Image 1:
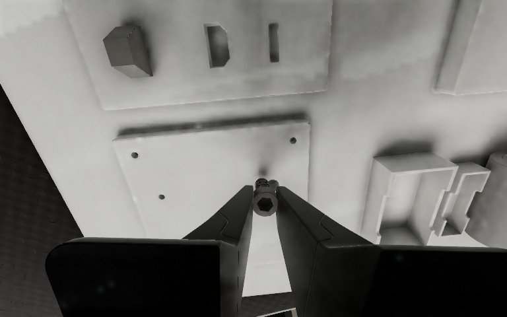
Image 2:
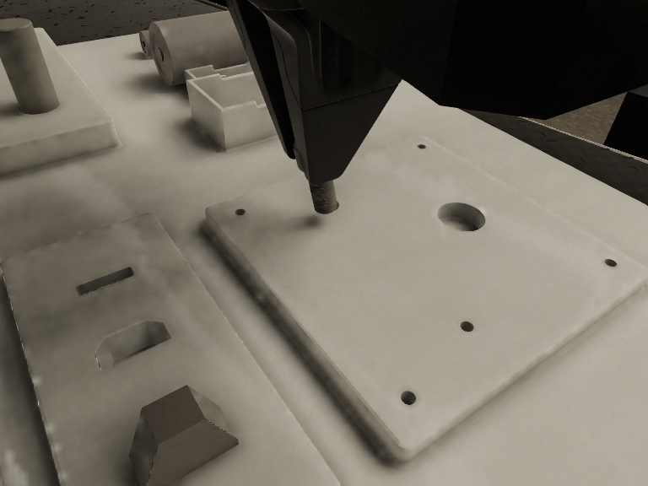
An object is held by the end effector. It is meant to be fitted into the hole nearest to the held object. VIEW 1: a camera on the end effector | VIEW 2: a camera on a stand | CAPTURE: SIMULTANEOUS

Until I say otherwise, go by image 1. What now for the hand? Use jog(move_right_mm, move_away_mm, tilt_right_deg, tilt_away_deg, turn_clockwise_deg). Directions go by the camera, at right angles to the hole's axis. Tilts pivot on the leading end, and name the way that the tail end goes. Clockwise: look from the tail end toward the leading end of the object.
jog(6.1, 6.3, -1, 13, 0)
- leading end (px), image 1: (261,184)
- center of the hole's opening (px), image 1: (272,186)
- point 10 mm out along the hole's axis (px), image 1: (274,195)
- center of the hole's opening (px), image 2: (326,204)
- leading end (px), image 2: (325,206)
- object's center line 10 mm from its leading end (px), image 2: (321,185)
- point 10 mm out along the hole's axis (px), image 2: (327,182)
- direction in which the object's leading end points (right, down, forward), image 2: [0.14, 0.65, 0.74]
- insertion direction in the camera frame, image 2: [-0.03, 0.76, 0.65]
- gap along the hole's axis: 5.5 mm
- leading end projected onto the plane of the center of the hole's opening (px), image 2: (325,219)
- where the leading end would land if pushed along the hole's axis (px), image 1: (260,179)
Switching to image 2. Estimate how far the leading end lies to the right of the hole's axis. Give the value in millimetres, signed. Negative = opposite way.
-0.4
